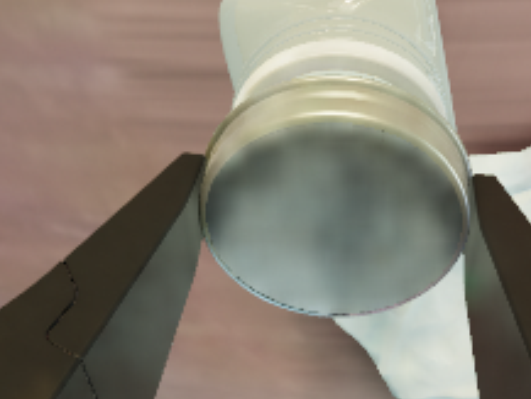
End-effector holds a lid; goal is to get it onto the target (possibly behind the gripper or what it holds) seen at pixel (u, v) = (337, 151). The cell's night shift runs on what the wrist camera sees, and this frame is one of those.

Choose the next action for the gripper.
It's lined up and straight, so slide it straight on.
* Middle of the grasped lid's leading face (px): (336, 186)
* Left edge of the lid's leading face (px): (202, 176)
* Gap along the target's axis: 10 mm
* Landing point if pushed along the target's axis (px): (338, 152)
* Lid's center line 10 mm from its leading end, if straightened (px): (335, 223)
